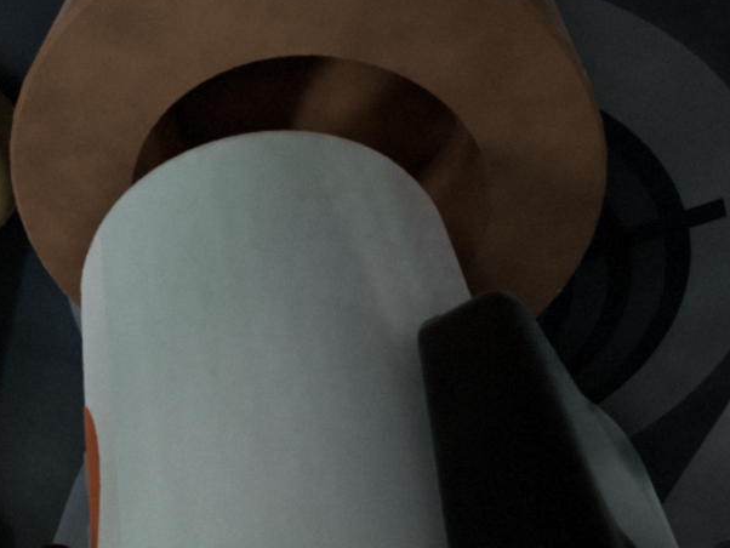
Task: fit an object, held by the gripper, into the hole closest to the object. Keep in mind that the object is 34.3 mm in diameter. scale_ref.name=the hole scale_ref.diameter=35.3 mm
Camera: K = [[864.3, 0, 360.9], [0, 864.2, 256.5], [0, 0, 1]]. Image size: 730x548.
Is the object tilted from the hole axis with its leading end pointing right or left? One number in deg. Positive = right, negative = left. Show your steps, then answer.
Leading end at (269,272)
20 mm back along its center line: (302,439)
If it were straight, that would be at (255,443)
The difference has a component of 47.2 px right
At about 12.68 px/mm, that's 47.2 / 12.68 = 3.7 mm
Its rear end leans asin(3.7 / 20) = 11° that way, so its leading end points left
=> -11

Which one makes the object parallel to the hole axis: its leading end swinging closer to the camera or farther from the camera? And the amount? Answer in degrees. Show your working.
If it were straight, the object would be seen about 43° from end-on
It's seen about 42° from end-on
Its rear end leans 43 - 42 = 1° closer to the camera, so its leading end points farther from the camera
=> 1° closer

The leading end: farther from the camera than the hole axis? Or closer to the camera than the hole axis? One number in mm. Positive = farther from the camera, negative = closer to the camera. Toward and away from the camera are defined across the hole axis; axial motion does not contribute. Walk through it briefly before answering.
Leading end at (269,272), hole at (312,215)
Gap along the axis ≈ 5.4 mm
Pushed straight in, it lands at (272,236)
Its miss has a component of 22.7 px farther from the camera
Scale that way ≈ 7.71 px/mm
Offset = 22.7 / 7.71 = 2.9 mm
=> 2.9

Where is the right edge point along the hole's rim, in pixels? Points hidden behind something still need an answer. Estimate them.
(487,226)

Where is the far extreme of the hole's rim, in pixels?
(303,337)

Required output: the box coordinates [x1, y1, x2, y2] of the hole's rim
[132, 55, 489, 338]

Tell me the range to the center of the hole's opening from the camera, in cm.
8.6 cm

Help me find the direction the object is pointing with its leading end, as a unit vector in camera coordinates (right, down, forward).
[-0.21, -0.65, 0.73]
